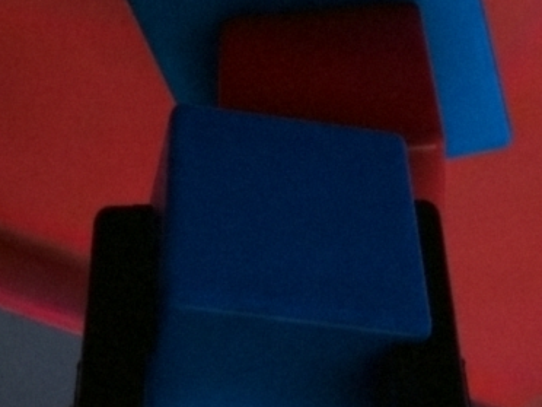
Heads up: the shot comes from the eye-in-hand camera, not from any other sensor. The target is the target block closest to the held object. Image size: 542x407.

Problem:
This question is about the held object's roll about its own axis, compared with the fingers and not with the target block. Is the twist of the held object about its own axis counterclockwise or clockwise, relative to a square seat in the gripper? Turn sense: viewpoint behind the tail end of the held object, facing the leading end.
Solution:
Clockwise
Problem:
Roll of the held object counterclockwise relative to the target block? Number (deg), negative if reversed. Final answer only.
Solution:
-18
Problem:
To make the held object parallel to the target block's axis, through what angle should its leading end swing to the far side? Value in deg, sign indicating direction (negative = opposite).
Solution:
3
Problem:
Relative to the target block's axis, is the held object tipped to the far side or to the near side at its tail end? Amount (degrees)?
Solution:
Far side, 3 deg
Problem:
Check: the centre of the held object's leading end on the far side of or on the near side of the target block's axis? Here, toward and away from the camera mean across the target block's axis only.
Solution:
Near side
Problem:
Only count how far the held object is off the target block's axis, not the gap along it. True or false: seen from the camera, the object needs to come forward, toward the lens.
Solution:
False
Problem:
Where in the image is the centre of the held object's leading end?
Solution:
(264, 189)
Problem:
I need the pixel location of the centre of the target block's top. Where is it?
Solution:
(336, 223)
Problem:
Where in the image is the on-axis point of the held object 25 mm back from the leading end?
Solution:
(269, 356)
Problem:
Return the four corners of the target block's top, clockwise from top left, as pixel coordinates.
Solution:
(216, 155), (447, 139), (444, 284), (240, 295)
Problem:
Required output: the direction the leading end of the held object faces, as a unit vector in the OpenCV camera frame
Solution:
[0.04, -0.69, 0.72]
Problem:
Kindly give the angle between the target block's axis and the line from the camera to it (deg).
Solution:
49 deg
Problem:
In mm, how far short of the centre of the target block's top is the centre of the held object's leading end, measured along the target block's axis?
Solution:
2 mm
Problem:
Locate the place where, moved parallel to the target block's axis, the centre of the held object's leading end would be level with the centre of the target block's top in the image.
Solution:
(264, 180)
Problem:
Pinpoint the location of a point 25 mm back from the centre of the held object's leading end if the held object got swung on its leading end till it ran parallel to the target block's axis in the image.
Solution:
(268, 351)
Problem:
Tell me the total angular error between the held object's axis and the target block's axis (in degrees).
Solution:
3 deg
